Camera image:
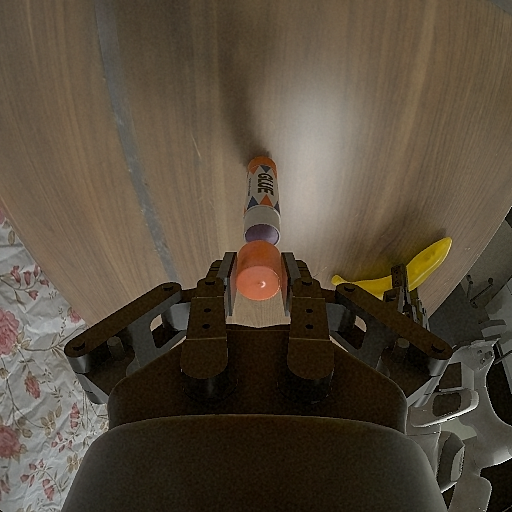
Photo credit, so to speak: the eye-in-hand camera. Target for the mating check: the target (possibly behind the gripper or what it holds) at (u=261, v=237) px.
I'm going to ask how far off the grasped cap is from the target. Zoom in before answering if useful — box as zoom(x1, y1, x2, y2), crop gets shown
zoom(200, 190, 330, 320)
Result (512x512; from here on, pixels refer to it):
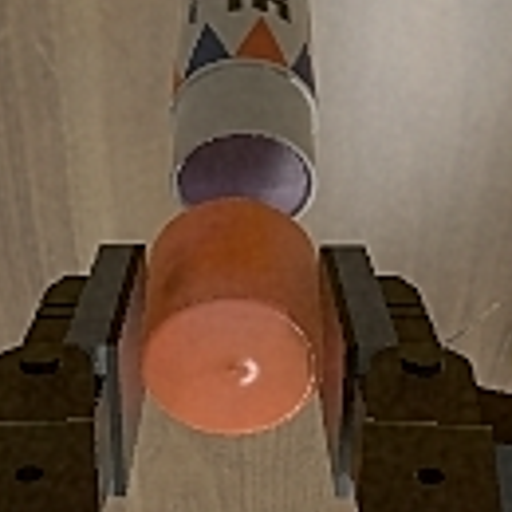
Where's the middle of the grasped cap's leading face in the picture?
(233, 271)
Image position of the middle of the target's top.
(243, 186)
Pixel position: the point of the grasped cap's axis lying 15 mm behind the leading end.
(232, 328)
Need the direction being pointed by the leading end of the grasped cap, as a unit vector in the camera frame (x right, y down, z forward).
[0.02, -0.55, 0.83]
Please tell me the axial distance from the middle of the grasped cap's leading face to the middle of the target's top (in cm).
1.65
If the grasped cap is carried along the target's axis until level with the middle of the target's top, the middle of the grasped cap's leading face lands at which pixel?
(234, 199)
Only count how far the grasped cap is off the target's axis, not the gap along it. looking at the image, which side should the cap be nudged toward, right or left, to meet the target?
right
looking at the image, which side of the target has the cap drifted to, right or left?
left
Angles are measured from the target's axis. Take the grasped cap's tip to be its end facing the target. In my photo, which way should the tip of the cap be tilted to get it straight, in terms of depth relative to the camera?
Toward the camera
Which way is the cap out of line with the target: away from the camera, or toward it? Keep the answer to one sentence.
It is out of line away from the camera.
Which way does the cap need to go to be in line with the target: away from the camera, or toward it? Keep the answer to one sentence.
It needs to go toward the camera.
